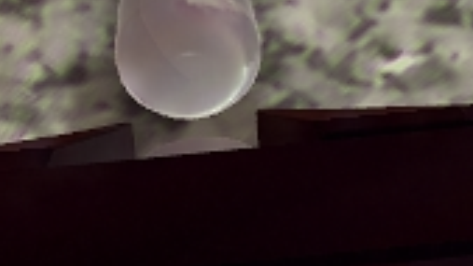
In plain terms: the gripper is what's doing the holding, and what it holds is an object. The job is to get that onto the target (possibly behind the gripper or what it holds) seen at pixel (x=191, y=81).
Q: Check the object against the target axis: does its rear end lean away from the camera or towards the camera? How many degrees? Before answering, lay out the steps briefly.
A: If it were straight, the object would be seen about 40° from end-on
It's seen about 62° from end-on
Its rear end leans 62 - 40 = 22° away from the camera, so its leading end points towards the camera
Answer: 22° away

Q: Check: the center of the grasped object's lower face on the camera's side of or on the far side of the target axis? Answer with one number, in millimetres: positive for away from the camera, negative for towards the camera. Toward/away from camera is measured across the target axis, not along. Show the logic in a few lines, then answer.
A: Leading end at (199, 167), target at (191, 81)
Gap along the axis ≈ 25.5 mm
Pushed straight on, it lands at (191, 80)
Its miss has a component of 0.9 px towards the camera
Scale that way ≈ 4.2 px/mm
Offset = 0.9 / 4.2 = 0.2 mm
Answer: -0.2
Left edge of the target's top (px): (147, 85)
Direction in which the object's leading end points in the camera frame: [-0.09, -0.75, 0.65]
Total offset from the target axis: 0.2 mm
